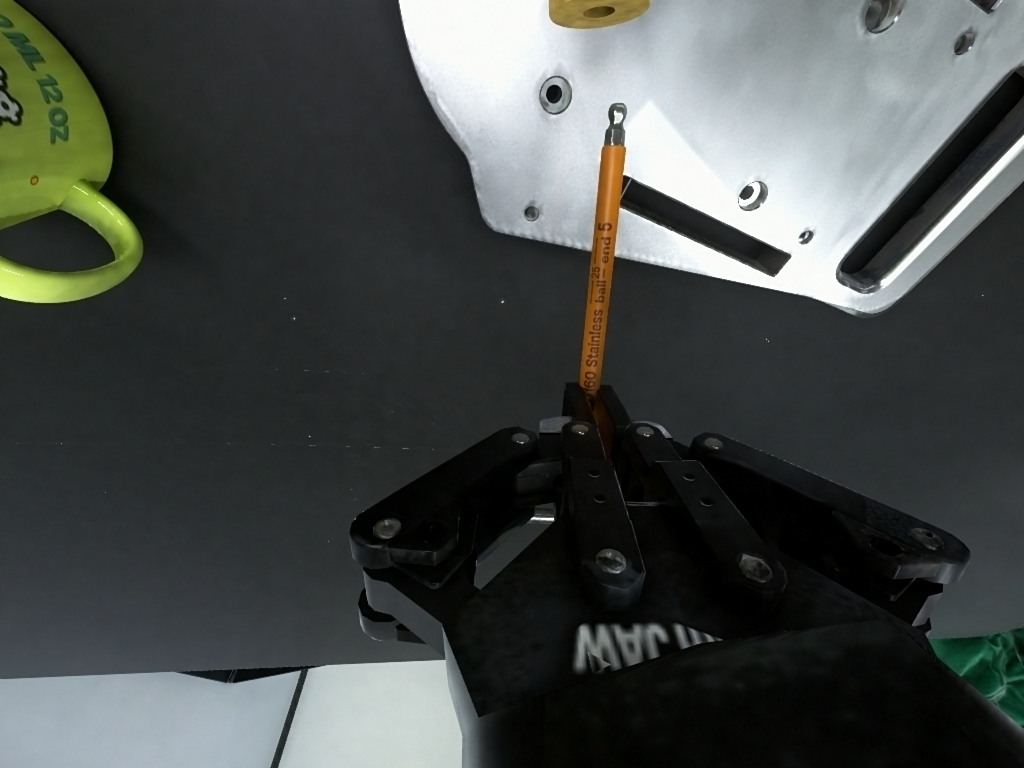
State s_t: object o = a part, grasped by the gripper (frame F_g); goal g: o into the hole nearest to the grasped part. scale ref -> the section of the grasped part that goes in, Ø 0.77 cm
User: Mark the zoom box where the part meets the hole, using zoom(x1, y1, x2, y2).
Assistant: zoom(470, 0, 730, 260)
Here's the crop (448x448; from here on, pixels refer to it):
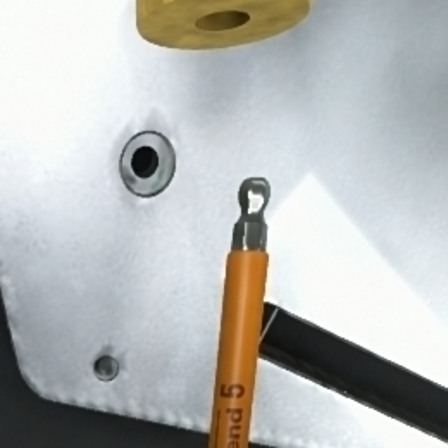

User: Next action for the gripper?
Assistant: Tilt the part's rear end 4.3° right and 2.7° farther from the camera, pivoting on its leading end. Shift the part 6.4 mm left and 6.5 mm closer to the camera. Then slide it straight in.

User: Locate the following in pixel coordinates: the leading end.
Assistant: [255, 179]

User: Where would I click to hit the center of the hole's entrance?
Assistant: [222, 21]

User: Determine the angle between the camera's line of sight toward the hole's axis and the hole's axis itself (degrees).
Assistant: 74.3°

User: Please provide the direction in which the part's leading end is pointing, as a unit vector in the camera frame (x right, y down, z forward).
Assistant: [0.03, -0.93, -0.37]

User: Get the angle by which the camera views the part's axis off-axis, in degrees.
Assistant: 79.4°

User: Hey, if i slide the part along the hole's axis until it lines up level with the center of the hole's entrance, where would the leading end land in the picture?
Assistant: [261, 29]
